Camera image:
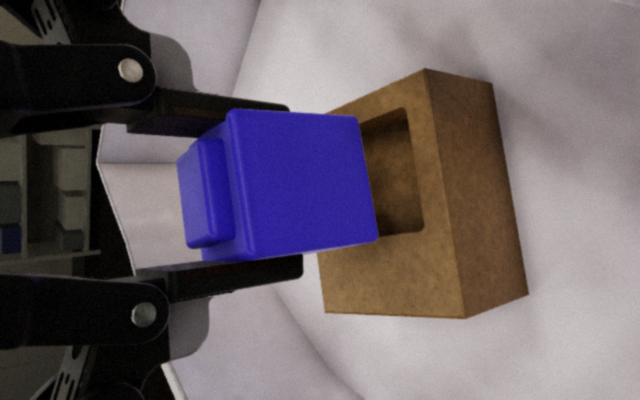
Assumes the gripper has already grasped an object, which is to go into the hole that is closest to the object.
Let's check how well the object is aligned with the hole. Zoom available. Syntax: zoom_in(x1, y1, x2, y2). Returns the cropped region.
zoom_in(100, 0, 460, 360)
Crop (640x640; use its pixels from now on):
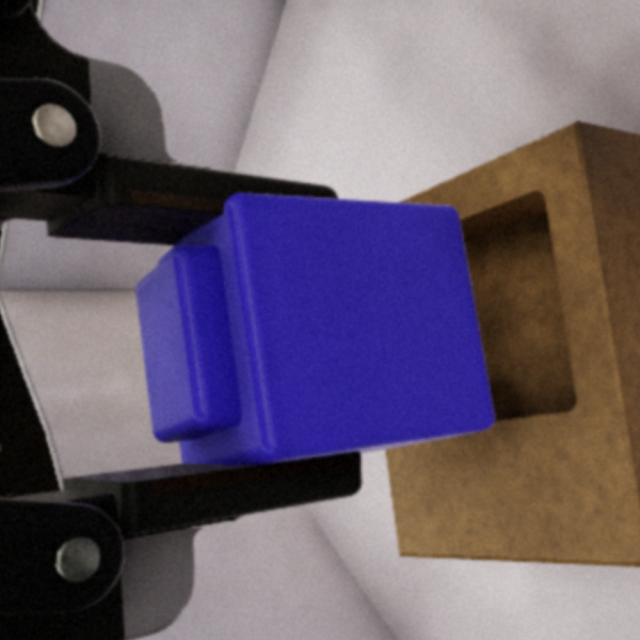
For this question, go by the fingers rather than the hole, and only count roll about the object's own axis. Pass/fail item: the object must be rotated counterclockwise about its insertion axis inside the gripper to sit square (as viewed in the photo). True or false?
False
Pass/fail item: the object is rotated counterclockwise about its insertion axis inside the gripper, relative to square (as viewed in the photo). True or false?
True
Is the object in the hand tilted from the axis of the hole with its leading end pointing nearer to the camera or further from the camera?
Nearer
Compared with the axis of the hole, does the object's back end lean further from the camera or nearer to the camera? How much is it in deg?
Further, 6 deg
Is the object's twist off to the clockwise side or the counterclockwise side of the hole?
counterclockwise
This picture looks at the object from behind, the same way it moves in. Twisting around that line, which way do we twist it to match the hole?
Clockwise.
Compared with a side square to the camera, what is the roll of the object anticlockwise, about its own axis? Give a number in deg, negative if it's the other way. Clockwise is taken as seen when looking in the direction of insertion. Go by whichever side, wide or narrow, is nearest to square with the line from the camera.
11
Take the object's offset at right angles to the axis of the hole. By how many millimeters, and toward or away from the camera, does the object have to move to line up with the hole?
4 mm toward the camera.
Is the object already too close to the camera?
No
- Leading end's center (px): [422, 335]
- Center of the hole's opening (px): [486, 316]
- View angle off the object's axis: 53 deg
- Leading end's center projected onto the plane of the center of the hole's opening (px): [470, 333]
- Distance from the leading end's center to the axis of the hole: 5 mm
